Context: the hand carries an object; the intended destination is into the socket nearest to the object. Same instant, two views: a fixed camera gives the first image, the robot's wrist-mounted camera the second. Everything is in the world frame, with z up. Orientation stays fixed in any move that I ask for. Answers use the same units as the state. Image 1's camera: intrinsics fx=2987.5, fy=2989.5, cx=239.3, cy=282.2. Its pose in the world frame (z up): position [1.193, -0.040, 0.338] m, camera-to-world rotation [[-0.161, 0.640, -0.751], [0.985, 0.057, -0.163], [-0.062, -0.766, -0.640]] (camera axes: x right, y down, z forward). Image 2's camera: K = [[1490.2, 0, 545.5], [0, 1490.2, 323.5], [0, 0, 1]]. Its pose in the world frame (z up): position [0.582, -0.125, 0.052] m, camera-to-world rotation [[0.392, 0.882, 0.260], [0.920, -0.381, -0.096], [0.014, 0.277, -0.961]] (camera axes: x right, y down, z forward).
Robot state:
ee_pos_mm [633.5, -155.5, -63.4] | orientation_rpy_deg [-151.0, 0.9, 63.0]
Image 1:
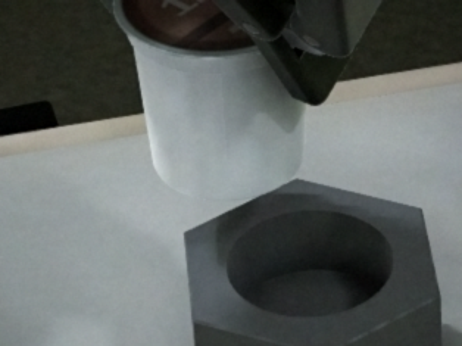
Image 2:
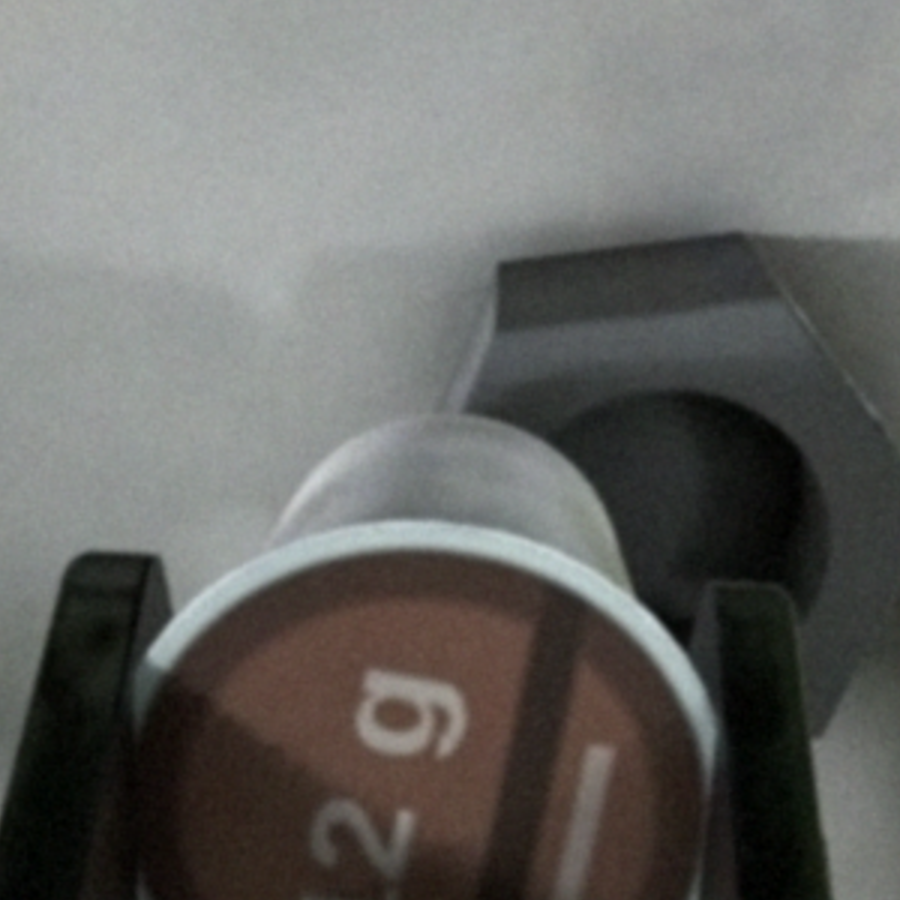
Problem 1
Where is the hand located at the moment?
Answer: [633.5, -155.5, -63.4]
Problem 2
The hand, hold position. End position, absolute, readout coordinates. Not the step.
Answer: [633.5, -155.5, -63.4]
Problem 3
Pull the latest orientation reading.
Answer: [-151.0, 0.9, 63.0]
